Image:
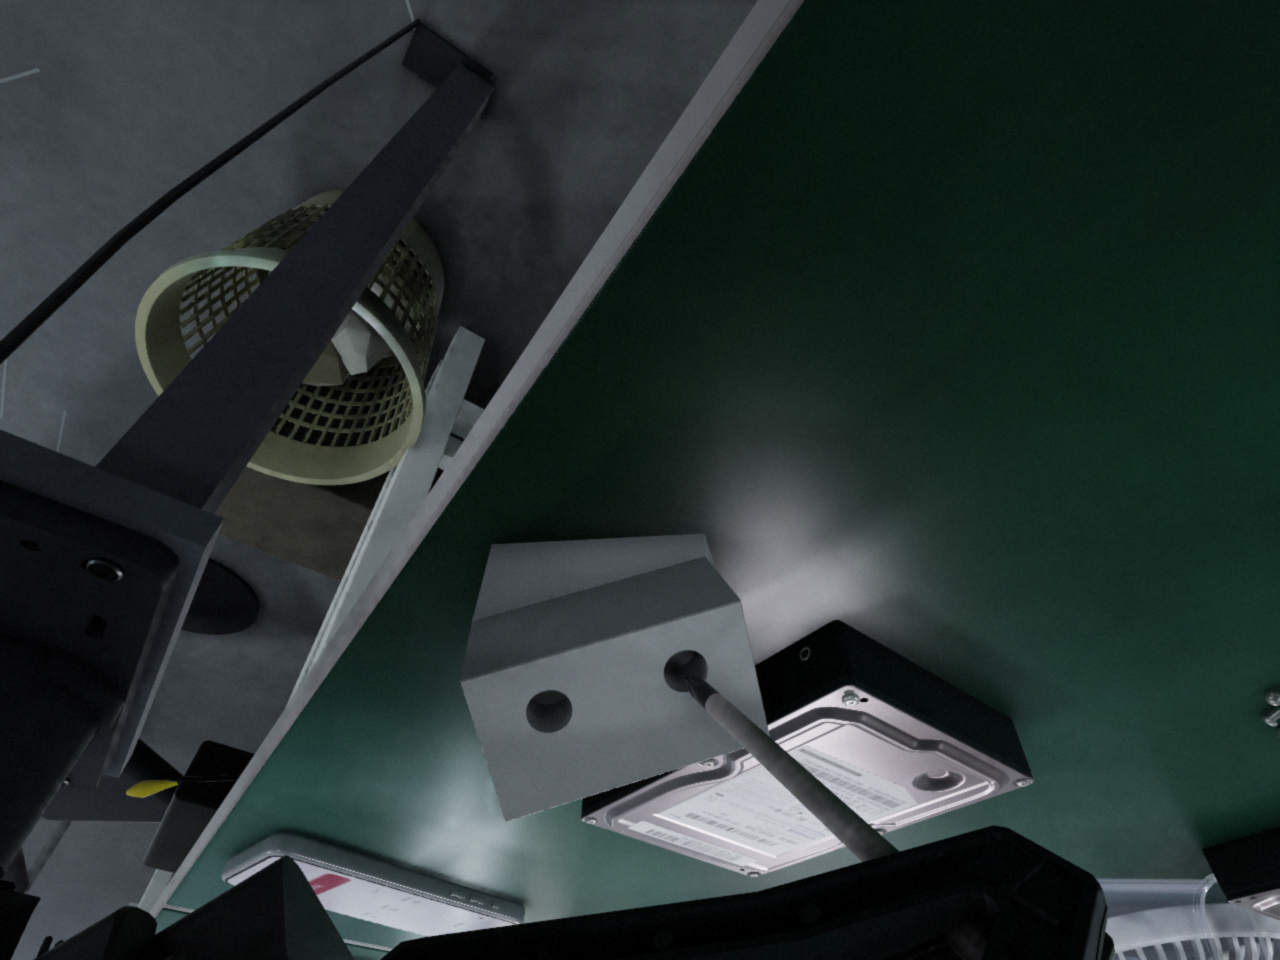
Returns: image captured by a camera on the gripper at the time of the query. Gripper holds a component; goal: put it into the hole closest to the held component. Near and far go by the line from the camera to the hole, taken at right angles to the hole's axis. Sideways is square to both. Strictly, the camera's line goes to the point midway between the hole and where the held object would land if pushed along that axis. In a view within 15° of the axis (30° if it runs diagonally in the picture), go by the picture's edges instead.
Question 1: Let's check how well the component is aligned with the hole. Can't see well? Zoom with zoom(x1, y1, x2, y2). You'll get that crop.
zoom(620, 610, 760, 750)
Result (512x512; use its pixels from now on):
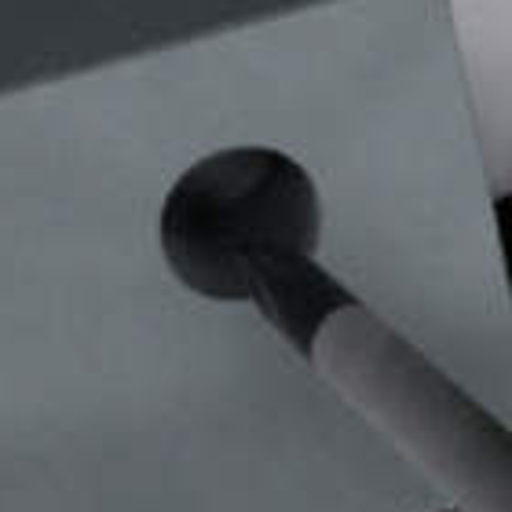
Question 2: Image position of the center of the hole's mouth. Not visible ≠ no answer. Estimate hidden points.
(241, 224)
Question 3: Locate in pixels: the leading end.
(246, 249)
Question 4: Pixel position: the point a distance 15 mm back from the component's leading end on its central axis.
(357, 350)
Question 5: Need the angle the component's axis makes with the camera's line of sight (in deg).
35
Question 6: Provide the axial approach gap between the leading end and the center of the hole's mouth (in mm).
2.3
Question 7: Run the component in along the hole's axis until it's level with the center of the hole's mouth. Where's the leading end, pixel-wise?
(238, 232)
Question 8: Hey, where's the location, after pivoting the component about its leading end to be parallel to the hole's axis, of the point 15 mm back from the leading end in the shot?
(302, 369)
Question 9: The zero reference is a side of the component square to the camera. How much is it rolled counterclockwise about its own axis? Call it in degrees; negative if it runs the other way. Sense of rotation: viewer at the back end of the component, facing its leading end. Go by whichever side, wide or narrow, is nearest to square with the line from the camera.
-31
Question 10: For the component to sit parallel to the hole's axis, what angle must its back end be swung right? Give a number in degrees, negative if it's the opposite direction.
-13
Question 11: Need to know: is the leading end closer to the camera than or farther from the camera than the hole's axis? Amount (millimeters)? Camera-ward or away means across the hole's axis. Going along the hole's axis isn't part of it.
0.4 mm farther
